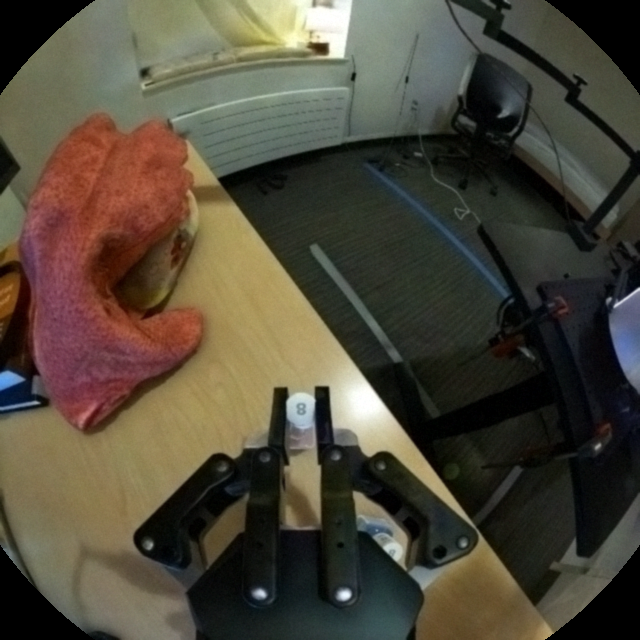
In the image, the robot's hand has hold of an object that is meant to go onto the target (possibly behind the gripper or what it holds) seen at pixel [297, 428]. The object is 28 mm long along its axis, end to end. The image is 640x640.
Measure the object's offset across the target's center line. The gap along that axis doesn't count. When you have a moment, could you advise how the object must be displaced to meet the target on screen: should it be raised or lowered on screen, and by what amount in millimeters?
Lowered, 7.0 mm
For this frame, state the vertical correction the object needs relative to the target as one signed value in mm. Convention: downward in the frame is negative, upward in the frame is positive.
-7.0 mm
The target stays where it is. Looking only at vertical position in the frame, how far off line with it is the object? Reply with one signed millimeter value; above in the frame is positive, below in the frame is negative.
+7.0 mm
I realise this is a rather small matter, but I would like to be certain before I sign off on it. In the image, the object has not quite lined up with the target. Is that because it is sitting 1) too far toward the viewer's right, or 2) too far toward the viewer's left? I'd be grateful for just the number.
1
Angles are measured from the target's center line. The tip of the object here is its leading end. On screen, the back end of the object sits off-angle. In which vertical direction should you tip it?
Up
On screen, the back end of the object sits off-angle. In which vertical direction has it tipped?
Down
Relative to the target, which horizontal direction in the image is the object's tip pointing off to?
Right
